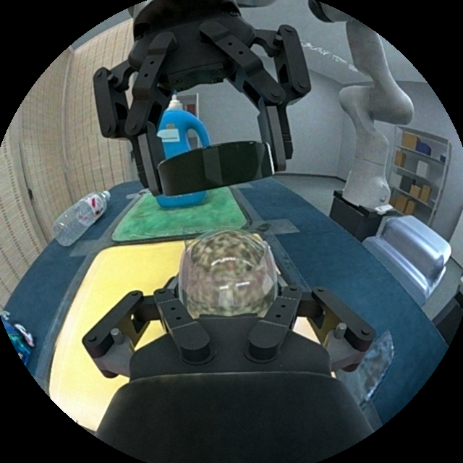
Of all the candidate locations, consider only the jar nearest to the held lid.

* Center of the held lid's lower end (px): (218, 183)
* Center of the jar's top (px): (226, 238)
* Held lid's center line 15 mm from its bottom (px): (213, 158)
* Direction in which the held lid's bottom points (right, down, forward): [0.18, 0.92, 0.35]

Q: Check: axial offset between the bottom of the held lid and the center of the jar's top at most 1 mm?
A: No
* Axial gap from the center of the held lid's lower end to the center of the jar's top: 40.6 mm
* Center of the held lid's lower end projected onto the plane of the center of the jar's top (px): (220, 240)
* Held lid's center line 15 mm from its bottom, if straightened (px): (218, 158)

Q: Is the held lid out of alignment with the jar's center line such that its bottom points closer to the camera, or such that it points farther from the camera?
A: Closer

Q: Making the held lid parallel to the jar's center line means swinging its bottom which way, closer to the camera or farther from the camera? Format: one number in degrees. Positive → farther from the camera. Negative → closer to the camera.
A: 11

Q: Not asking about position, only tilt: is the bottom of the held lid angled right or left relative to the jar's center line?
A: Right

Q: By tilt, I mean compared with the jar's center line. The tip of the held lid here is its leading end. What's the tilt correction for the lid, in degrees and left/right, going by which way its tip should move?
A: 10° left

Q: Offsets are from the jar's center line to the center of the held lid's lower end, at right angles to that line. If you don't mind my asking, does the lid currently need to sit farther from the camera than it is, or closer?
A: farther

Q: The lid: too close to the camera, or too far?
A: Too close
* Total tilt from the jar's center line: 15°
